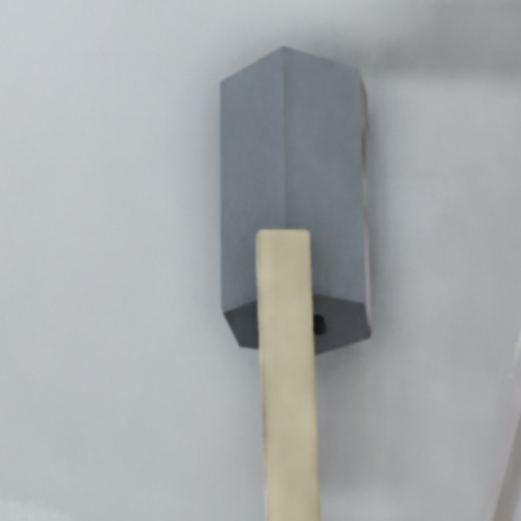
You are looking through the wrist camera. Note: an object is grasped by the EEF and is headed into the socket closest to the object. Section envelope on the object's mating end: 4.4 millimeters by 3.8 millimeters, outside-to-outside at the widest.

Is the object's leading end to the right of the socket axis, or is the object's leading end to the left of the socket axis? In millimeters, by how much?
1 mm left

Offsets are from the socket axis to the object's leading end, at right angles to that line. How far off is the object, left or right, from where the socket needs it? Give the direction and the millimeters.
1 mm left

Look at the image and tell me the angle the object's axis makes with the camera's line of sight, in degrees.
69

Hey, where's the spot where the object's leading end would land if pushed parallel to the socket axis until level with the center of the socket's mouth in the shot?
(282, 225)

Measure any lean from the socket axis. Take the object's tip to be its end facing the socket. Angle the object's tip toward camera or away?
away

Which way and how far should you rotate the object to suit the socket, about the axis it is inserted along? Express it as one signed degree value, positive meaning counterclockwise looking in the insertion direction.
+13°

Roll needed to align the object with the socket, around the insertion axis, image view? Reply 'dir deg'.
ccw 13

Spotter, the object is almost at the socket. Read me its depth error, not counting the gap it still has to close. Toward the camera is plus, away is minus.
+20 mm

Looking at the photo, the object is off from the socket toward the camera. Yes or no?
Yes

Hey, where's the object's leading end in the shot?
(282, 238)

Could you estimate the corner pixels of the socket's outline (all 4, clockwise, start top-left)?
(268, 317), (322, 313), (327, 334), (276, 337)

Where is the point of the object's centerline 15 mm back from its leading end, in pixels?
(288, 415)

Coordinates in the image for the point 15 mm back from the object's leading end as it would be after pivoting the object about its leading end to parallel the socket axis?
(284, 408)
